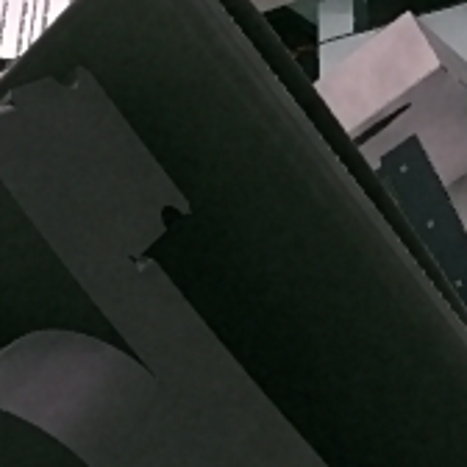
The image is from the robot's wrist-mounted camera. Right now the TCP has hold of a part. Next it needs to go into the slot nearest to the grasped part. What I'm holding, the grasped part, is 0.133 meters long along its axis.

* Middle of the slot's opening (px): (360, 140)
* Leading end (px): (363, 170)
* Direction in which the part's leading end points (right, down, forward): [-0.35, -0.81, 0.47]
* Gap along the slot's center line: 10.9 mm
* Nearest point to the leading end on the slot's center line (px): (377, 176)
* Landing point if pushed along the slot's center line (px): (346, 132)
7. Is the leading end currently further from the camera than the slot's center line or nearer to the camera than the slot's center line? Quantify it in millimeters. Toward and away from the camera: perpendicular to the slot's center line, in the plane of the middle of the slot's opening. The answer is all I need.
Nearer, 6.2 mm
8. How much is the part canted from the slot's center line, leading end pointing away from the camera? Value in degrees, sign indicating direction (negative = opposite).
0
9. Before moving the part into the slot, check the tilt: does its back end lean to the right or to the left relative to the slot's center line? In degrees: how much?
Left, 1 degree
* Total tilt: 1 degree
